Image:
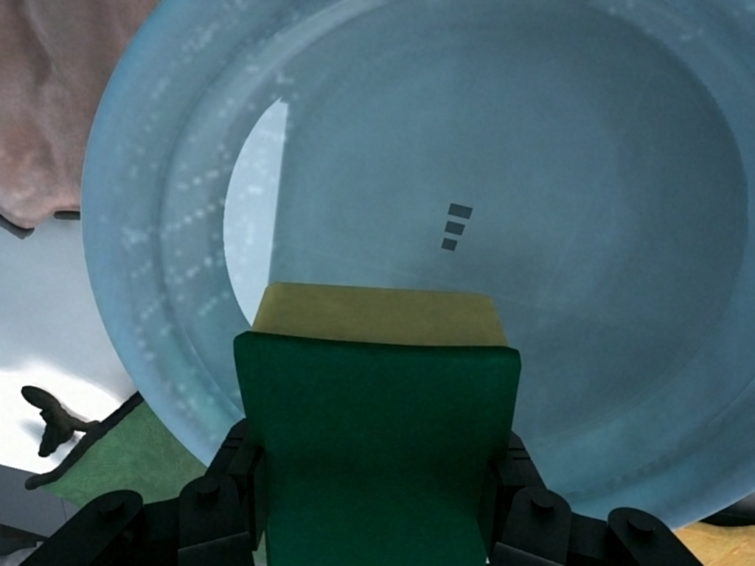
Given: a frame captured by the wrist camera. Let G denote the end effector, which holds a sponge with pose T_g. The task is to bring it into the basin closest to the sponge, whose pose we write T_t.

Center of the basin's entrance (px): [455, 316]
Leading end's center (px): [377, 414]
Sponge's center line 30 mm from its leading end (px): [372, 492]
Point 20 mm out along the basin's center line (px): [455, 352]
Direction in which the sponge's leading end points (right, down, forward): [0.04, -0.46, 0.89]
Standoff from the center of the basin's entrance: 36.6 mm
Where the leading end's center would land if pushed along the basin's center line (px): [389, 342]
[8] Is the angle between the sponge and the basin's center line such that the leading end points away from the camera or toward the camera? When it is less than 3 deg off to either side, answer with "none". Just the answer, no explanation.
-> Away
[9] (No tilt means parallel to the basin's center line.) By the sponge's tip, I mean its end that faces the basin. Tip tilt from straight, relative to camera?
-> 5° away from the camera.
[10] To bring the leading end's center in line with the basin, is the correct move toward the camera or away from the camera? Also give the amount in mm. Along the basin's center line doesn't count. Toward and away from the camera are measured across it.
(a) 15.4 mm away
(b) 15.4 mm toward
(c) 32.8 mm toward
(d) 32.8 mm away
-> b
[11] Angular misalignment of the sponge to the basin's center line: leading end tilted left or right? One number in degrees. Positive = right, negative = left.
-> -5
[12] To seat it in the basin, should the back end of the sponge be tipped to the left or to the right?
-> left
